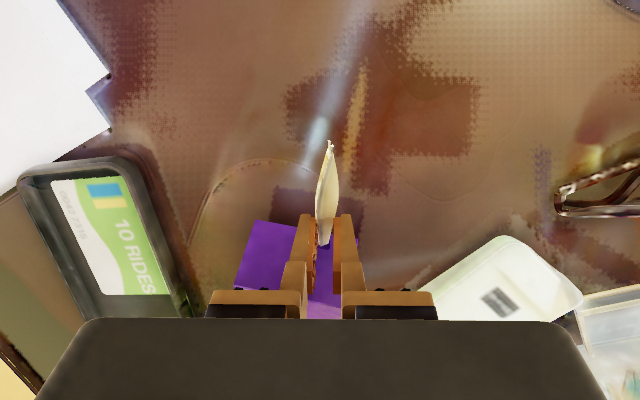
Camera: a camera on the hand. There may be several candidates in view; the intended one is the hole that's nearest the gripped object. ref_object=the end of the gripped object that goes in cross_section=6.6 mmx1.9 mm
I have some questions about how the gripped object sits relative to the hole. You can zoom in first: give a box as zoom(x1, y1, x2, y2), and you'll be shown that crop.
zoom(280, 190, 380, 290)
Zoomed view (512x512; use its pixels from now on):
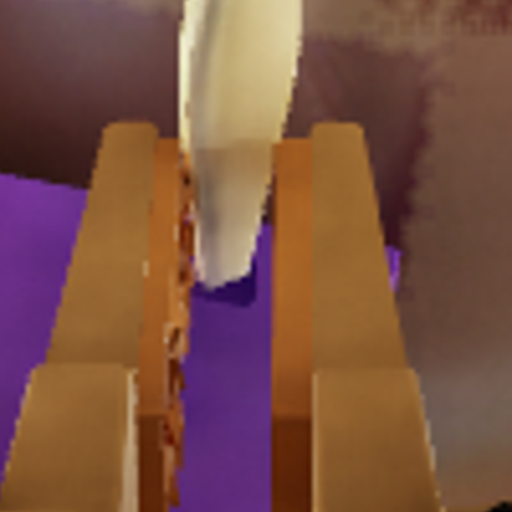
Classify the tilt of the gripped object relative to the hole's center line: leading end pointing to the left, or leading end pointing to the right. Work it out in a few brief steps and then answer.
Leading end at (223, 275)
30 mm back along its center line: (236, 88)
If it were straight, that would be at (226, 98)
The difference has a component of 10.0 px to the right
At about 12.63 px/mm, that's 10.0 / 12.63 = 0.8 mm
Its back end leans asin(0.8 / 30) = 2° that way, so its leading end points to the left
Answer: Left
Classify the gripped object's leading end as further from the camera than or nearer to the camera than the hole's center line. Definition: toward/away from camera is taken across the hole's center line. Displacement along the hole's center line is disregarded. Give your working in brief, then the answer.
Leading end at (223, 275), hole at (210, 277)
Gap along the axis ≈ 16.5 mm
Pushed straight in, it lands at (222, 355)
Its miss has a component of 78.6 px nearer to the camera
Scale that way ≈ 9.32 px/mm
Offset = 78.6 / 9.32 = 8.4 mm
Answer: Nearer
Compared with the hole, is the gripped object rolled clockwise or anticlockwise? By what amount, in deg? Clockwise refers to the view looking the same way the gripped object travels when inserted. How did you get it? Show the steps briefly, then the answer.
Across its leading end, its midline runs from (199, 284) to (247, 266)
Matched to the hole, that would run from (197, 270) to (249, 280)
So it's rolled about 37° anticlockwise
Answer: 37° anticlockwise
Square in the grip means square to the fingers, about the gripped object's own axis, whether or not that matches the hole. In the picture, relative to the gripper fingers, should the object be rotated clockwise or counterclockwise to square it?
It should be rotated clockwise.
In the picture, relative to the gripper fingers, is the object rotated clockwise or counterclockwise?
It's rotated counterclockwise.
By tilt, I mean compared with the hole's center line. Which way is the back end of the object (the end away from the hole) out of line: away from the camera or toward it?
Away from the camera
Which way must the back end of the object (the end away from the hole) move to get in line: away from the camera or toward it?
Toward it
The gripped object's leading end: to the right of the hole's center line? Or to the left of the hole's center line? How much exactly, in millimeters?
1.3 mm right
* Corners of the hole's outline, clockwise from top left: (167, 246), (263, 264), (253, 308), (156, 289)
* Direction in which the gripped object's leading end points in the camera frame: [-0.03, 0.57, 0.82]
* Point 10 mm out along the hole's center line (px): (210, 227)
